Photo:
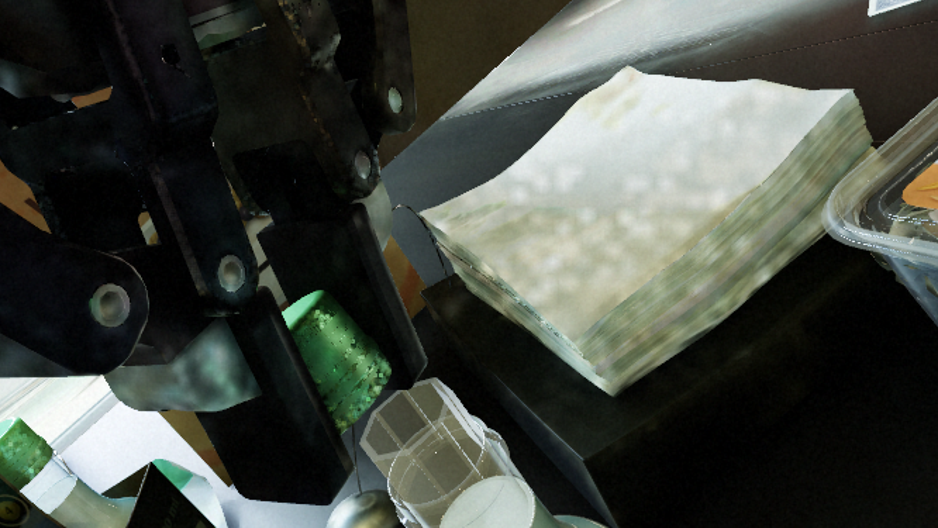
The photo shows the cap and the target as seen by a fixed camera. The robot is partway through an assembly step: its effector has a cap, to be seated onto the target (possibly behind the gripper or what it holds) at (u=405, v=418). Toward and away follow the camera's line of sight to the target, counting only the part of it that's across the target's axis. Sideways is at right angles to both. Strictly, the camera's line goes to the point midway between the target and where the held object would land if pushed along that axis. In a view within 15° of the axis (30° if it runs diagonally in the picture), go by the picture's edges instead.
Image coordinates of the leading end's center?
(340, 409)
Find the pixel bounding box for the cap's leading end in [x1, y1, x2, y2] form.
[287, 362, 392, 461]
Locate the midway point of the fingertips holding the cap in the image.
(344, 429)
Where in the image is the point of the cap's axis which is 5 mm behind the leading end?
(323, 390)
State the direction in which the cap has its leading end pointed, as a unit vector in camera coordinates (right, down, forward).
[0.62, 0.77, 0.17]
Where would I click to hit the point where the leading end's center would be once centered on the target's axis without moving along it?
(380, 385)
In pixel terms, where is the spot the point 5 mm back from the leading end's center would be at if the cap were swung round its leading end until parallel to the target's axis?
(325, 391)
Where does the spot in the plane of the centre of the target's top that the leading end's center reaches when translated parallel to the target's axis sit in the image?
(366, 441)
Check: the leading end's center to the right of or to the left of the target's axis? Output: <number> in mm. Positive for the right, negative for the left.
-8.4
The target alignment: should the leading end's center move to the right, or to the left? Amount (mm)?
8.4 mm right
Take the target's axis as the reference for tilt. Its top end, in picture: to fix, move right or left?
right
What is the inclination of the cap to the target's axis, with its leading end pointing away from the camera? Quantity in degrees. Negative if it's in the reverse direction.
-13
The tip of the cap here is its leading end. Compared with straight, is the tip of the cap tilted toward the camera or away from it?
The tip is tilted 13° toward the camera.
